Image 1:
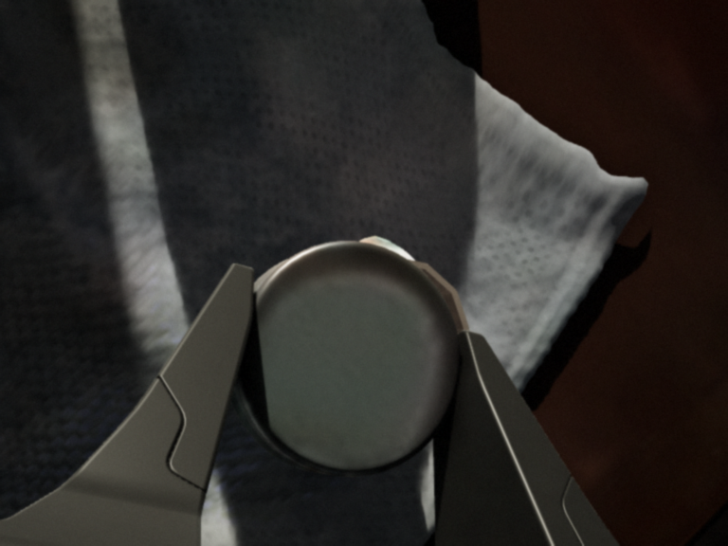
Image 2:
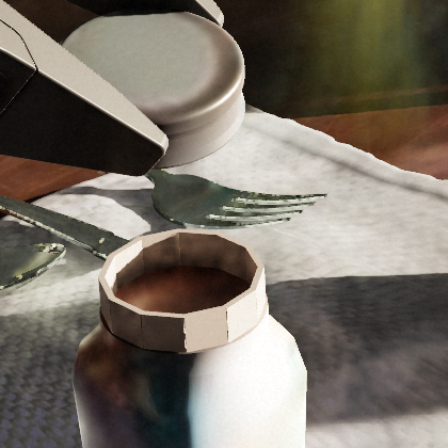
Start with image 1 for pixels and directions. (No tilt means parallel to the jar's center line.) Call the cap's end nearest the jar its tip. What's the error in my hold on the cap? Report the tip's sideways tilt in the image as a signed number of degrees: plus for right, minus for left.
-11°
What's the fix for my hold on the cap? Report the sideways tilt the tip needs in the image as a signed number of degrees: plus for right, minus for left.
11°
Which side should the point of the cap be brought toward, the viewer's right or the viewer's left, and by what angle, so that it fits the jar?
The viewer's right, 11°
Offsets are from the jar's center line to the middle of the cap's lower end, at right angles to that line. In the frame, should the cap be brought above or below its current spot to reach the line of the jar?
Above
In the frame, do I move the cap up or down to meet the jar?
up
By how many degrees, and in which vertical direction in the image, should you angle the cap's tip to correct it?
3° up
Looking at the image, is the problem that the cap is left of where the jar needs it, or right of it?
It's left of it.
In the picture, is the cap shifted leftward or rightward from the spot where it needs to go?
It's shifted leftward.
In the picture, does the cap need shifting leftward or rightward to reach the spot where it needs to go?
It needs shifting rightward.
